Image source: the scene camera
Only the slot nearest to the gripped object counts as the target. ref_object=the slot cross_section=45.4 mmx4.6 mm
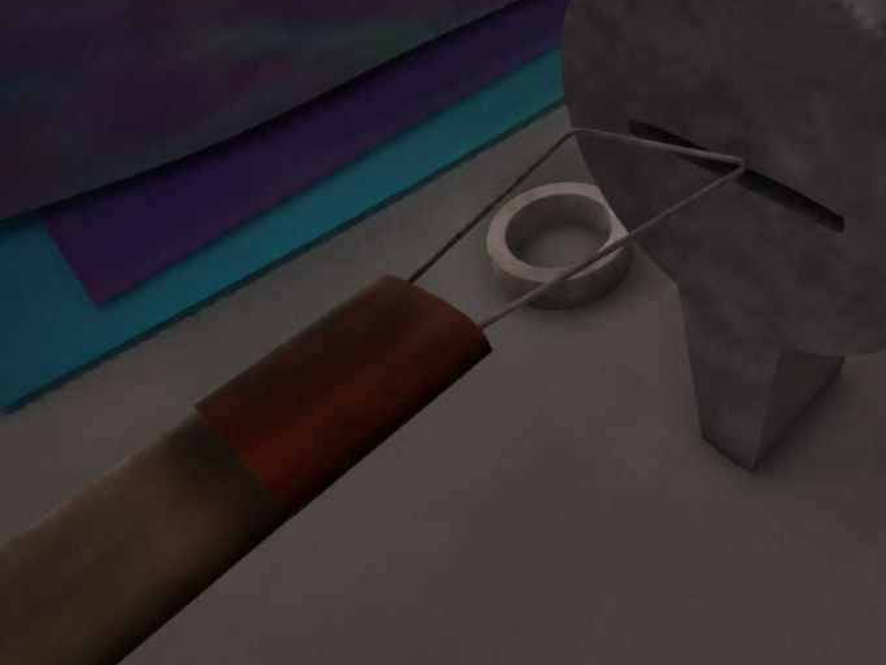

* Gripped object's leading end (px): (656, 142)
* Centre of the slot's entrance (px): (726, 169)
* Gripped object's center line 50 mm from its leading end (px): (433, 316)
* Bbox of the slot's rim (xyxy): [628, 121, 844, 227]
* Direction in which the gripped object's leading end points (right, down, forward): [0.67, -0.57, 0.47]
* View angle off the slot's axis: 52°
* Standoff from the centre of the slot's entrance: 3.8 mm
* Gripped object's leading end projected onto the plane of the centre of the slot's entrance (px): (670, 131)
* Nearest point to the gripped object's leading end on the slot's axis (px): (712, 180)
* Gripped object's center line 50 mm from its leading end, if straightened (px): (431, 314)
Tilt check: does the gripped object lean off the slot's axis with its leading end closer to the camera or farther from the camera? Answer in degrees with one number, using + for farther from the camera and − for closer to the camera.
1
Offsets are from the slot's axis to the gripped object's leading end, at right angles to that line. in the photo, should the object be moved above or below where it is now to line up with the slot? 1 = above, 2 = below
2
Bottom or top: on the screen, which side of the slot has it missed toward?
top
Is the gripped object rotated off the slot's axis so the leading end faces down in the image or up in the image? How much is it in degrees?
0°
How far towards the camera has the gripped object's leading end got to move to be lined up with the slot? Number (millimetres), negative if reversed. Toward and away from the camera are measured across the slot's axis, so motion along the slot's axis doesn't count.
5.8
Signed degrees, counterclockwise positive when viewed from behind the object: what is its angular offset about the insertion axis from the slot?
+14
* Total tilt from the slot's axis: 1°
